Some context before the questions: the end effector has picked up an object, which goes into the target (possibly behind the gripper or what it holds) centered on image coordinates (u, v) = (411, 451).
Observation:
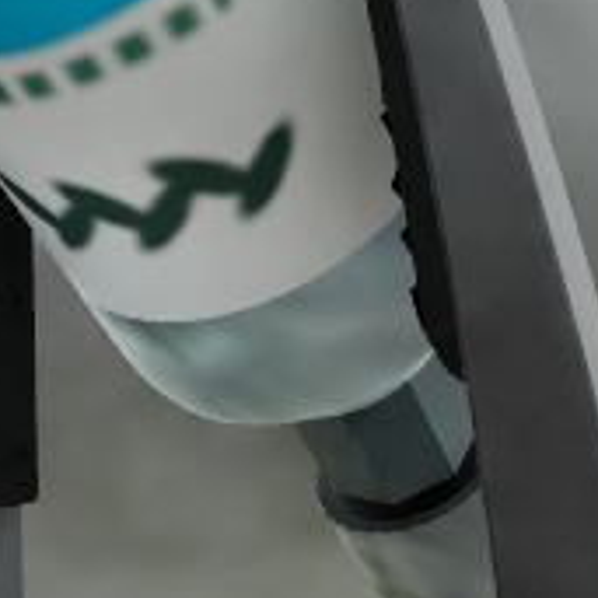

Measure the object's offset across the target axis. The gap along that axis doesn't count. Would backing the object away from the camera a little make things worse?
No
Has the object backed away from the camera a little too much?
No
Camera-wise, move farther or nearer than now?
Farther
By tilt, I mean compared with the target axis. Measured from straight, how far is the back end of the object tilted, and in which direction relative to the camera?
8.4°, toward the camera
